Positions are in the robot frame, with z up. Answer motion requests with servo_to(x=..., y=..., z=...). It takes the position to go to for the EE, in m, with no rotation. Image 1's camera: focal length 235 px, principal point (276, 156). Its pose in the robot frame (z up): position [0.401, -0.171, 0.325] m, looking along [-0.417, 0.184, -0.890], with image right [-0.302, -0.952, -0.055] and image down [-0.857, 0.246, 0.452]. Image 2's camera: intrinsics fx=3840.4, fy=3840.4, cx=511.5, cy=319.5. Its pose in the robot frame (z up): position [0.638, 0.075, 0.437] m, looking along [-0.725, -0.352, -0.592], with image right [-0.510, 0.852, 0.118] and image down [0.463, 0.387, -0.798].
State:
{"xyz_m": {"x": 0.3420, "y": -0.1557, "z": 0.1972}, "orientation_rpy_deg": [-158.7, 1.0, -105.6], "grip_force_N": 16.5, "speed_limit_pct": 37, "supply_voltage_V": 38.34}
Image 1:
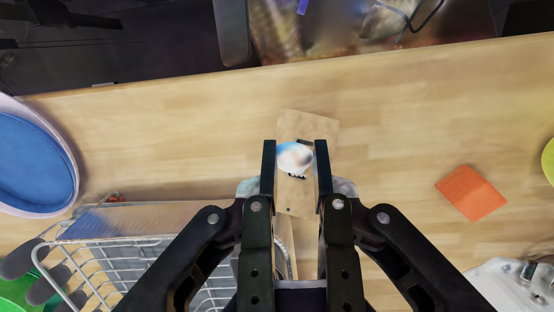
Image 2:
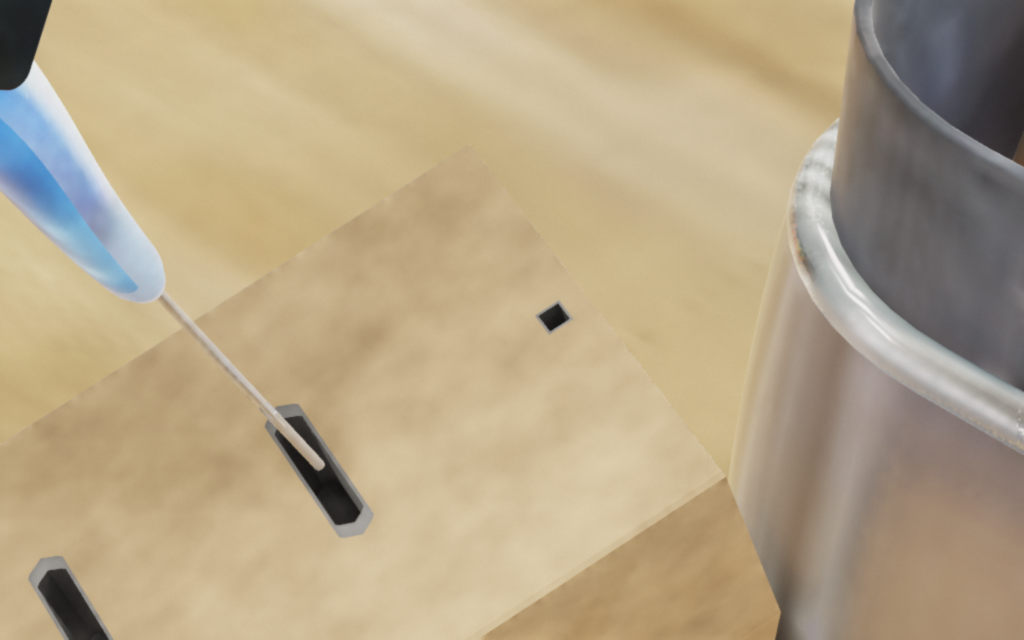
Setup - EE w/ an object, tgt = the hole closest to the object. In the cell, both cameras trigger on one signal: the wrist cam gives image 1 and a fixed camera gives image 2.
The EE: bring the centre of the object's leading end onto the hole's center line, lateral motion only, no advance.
servo_to(x=0.3425, y=-0.1531, z=0.1973)
